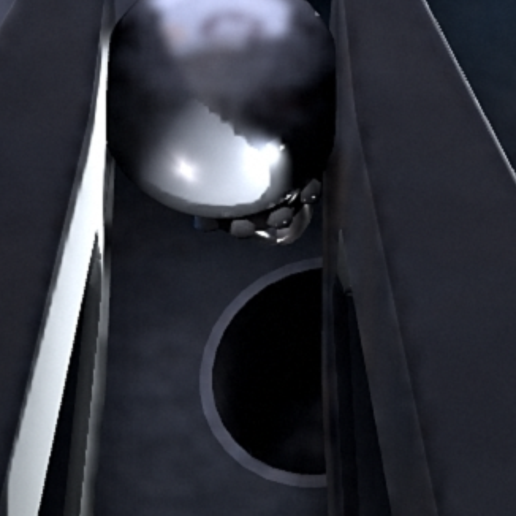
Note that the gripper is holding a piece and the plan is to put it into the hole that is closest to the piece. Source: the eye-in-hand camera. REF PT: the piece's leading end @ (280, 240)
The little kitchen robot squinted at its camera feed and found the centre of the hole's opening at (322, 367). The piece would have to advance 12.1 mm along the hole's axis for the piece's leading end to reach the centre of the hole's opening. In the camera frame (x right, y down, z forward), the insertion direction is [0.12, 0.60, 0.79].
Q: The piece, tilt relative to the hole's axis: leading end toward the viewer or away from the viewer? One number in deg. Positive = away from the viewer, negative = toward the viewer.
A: -1
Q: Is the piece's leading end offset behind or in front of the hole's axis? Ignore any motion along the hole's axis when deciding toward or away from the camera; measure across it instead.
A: behind
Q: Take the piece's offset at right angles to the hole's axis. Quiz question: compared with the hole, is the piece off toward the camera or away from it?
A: Away from it
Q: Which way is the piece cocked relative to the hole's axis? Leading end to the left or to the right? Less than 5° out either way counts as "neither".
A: neither
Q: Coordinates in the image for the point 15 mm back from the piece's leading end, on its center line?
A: (226, 104)
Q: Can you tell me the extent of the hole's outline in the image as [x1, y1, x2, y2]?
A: [212, 267, 433, 474]
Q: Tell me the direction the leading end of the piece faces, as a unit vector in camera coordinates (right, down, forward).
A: [0.14, 0.60, 0.78]
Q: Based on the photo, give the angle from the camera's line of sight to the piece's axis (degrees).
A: 32°
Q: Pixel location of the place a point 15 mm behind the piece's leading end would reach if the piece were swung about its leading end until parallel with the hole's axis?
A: (233, 105)
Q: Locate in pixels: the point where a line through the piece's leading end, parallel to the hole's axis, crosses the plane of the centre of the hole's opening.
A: (312, 330)
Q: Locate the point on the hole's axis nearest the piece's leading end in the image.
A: (290, 278)
